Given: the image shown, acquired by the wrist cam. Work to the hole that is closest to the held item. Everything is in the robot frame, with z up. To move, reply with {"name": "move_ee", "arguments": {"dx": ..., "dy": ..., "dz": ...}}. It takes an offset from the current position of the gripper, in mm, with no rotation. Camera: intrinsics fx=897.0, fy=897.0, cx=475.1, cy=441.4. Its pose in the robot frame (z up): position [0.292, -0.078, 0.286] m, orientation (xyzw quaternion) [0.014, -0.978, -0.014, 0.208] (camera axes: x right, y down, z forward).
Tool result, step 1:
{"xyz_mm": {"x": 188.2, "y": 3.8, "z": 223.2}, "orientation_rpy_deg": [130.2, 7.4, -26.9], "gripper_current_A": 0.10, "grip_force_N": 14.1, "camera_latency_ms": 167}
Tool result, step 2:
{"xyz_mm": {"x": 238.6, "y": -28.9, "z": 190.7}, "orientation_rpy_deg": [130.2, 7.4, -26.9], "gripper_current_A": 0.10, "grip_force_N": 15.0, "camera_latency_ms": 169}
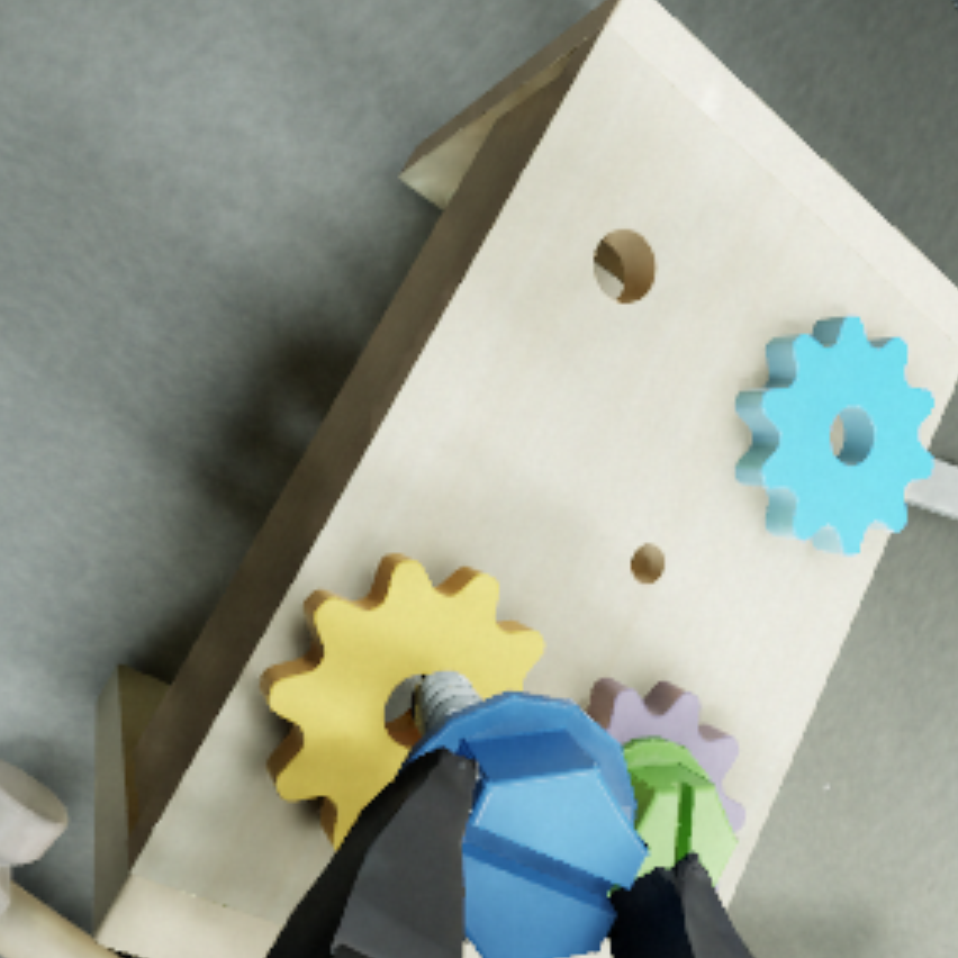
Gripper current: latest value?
0.10 A

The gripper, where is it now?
{"x": 238.6, "y": -28.9, "z": 190.7}

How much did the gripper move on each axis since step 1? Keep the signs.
{"x": 50.4, "y": -32.7, "z": -32.5}

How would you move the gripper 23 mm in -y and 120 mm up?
{"name": "move_ee", "arguments": {"dx": 0.0, "dy": -23.0, "dz": 120.0}}

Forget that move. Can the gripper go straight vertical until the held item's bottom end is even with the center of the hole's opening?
{"name": "move_ee", "arguments": {"dx": 0.0, "dy": 0.0, "dz": -1.6}}
